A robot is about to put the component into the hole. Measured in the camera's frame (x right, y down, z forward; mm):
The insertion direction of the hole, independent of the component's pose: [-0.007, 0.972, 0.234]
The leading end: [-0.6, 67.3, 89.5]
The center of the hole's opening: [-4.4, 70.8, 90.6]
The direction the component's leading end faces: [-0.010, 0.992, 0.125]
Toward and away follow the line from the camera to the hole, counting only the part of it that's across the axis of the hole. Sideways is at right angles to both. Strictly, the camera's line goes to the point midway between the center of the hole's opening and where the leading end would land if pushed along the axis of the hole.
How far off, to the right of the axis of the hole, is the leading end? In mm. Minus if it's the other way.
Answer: 3.8
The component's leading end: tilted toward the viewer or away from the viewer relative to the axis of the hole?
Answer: toward
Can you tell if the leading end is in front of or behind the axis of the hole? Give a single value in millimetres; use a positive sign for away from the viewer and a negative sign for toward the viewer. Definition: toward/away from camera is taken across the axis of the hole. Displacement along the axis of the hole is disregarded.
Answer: -0.3
